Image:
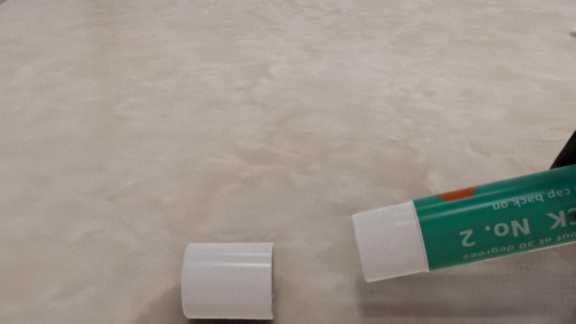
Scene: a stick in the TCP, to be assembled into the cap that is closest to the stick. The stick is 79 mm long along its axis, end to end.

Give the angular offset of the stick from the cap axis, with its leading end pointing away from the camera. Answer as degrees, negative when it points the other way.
7
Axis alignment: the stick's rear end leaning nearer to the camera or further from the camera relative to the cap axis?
nearer
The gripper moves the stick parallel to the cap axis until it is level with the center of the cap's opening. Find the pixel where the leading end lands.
[273, 248]
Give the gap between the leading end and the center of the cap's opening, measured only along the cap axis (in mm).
22 mm
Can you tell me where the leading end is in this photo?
[358, 248]
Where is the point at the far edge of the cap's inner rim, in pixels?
[273, 279]
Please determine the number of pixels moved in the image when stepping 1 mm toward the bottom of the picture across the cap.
4.0
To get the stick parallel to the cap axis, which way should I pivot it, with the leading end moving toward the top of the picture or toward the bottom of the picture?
up
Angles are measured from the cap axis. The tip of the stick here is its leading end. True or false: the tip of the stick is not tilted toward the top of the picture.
True
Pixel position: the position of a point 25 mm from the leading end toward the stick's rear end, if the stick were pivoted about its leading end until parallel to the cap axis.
[455, 248]
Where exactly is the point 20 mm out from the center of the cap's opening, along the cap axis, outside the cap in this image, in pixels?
[350, 280]
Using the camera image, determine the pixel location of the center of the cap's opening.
[272, 280]
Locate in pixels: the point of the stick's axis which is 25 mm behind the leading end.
[454, 228]
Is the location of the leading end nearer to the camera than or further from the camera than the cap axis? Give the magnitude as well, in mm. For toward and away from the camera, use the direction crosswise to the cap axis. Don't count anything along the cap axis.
Can't tell exactly from this view: probably between 7 mm nearer and 18 mm further. I'd look again from closer, or from another side.
